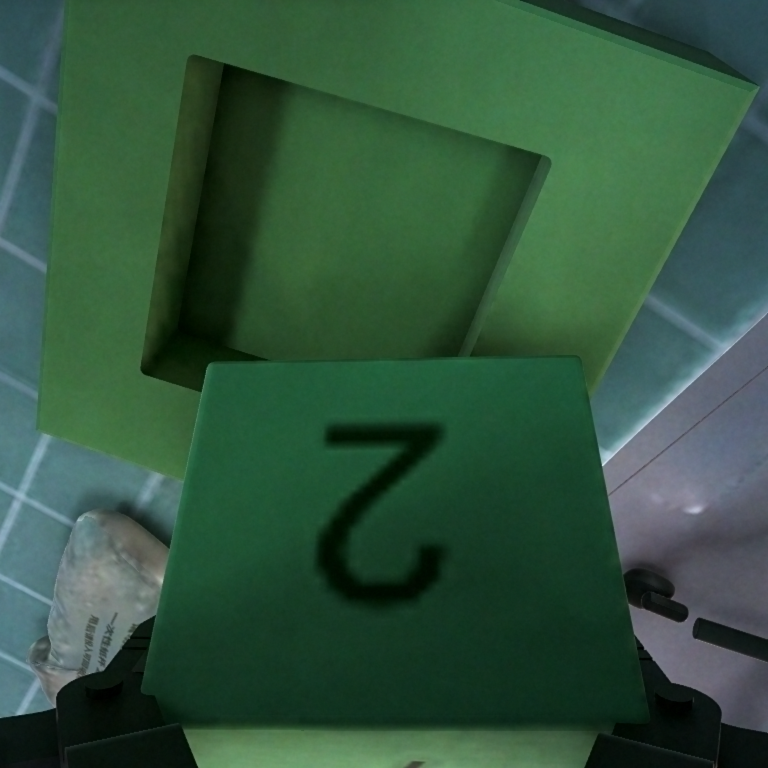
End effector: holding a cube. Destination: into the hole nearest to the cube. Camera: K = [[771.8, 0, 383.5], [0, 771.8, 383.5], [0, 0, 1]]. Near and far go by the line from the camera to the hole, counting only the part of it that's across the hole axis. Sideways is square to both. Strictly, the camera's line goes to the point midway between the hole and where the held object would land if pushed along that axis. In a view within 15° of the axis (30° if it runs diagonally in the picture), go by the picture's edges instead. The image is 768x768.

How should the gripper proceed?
Swing the cube's tail end 15° left and 17° closer to the camera, pivoting on its leading end. Turn it 14° clockwise, as seen from its tail end. Move the cube 28.4 mm left and 25.5 mm closer to the camera. Then push it straight in.
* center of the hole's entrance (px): (321,279)
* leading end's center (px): (389,462)
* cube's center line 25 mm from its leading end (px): (387,570)
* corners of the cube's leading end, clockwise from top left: (203,344), (582,351), (519,545), (253,539)
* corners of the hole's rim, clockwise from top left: (191,32), (553,160), (422,470), (139,372)
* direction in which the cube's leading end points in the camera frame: [0.02, -0.78, 0.62]
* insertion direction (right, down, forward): [0.16, -0.50, 0.85]
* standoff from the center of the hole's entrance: 18.3 mm
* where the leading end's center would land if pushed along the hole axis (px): (401,416)
